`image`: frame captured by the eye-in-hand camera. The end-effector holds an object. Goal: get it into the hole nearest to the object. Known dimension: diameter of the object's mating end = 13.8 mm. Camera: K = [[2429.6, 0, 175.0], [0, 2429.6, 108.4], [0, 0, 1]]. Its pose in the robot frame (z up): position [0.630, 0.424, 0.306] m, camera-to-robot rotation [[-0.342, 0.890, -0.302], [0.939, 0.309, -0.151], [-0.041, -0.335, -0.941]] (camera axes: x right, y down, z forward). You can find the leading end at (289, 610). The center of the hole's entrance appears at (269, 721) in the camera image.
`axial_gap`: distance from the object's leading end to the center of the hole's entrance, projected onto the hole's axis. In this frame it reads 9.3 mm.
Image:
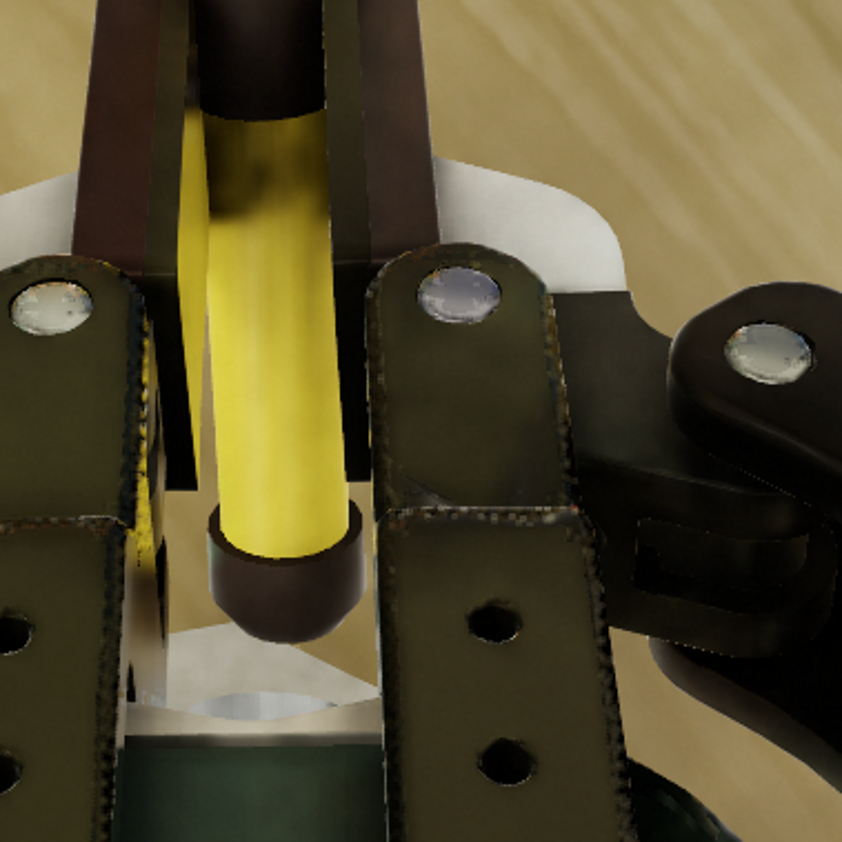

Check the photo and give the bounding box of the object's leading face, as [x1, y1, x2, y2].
[222, 573, 356, 650]
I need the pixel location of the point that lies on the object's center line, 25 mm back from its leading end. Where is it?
(277, 361)
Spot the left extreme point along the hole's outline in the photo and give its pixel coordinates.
(182, 718)
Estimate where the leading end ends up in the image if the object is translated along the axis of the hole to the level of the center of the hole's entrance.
(287, 713)
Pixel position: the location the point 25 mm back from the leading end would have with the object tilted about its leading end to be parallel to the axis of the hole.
(293, 332)
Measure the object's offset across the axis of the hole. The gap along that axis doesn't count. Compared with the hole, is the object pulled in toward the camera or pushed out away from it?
Pushed out
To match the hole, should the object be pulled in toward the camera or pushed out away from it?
Pulled in
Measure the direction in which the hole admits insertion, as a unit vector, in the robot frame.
[0.86, 0.28, -0.43]
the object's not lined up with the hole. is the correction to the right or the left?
to the left
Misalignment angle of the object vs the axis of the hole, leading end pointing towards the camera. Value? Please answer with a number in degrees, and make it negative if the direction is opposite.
-17
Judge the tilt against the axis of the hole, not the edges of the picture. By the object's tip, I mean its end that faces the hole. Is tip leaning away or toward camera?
away
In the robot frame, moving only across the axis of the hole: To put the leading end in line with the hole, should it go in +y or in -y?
-y
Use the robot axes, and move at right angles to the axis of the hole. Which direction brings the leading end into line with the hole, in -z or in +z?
+z
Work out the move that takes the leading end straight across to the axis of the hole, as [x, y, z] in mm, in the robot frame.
[1.3, -1.2, 1.9]
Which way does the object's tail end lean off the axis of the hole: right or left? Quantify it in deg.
3° left
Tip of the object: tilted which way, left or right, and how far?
3° to the right
